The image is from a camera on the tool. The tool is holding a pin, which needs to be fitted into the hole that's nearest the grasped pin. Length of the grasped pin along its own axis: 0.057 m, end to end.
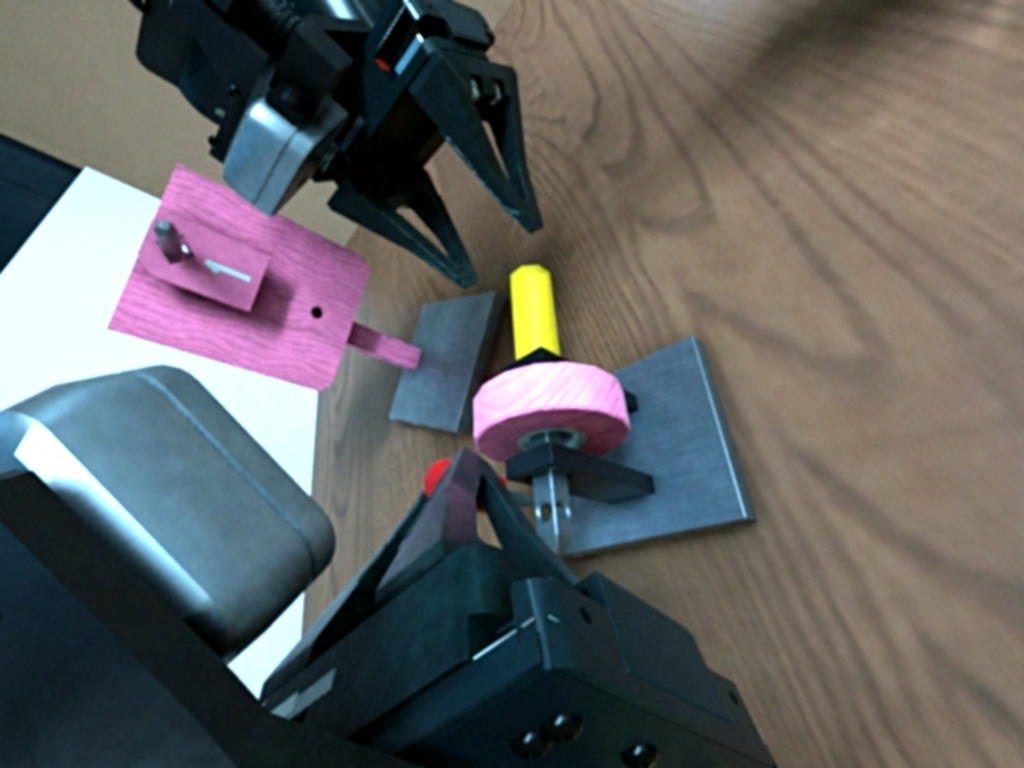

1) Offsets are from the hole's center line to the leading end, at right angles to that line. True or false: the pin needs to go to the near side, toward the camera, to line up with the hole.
True
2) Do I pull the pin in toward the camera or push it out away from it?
Pull it in toward the camera, 6 mm.
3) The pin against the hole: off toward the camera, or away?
away
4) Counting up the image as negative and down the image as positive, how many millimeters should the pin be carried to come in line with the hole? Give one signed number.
+3 mm
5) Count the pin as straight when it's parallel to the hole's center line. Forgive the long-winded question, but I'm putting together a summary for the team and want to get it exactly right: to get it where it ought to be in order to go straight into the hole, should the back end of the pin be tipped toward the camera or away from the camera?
Away
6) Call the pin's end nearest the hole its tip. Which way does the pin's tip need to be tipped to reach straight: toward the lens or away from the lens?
Toward the lens, by 10°.
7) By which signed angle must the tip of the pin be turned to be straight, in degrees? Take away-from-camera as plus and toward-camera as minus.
-10°
